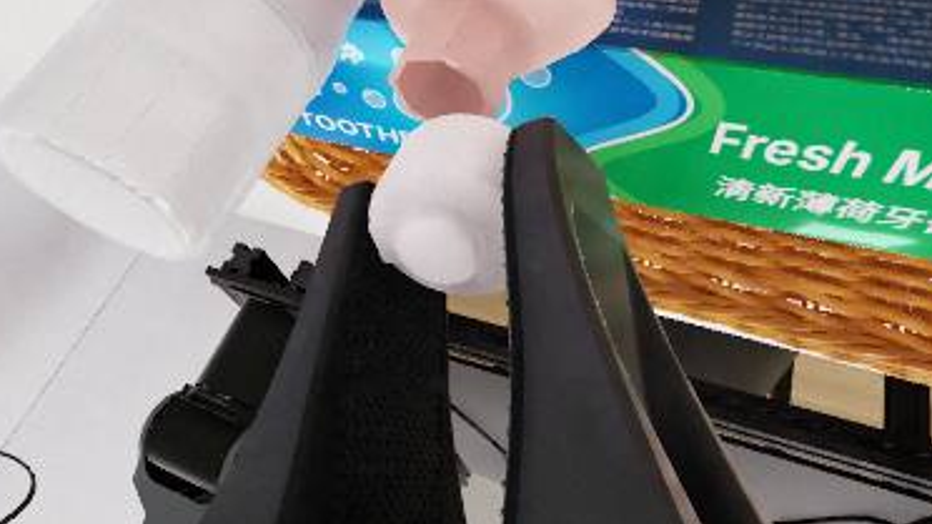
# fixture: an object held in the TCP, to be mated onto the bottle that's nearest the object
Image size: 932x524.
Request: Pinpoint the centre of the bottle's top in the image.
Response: [441, 96]
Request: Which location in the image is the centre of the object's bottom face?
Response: [472, 179]
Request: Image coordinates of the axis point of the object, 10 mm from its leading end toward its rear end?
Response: [456, 217]
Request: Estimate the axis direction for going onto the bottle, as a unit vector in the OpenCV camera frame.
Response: [0.36, -0.80, 0.48]
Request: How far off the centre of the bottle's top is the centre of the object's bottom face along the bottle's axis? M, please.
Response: 0.0133 m
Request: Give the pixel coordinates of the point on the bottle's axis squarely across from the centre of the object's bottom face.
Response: [412, 154]
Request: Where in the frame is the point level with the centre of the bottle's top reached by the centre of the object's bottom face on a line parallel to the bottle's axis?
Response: [498, 119]
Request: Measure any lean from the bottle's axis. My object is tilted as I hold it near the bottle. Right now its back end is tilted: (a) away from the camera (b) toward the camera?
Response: b
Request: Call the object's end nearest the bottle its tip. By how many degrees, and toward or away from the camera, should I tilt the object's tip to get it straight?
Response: 20 degrees, toward the camera.
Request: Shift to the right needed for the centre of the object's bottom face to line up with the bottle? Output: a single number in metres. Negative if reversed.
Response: -0.0106
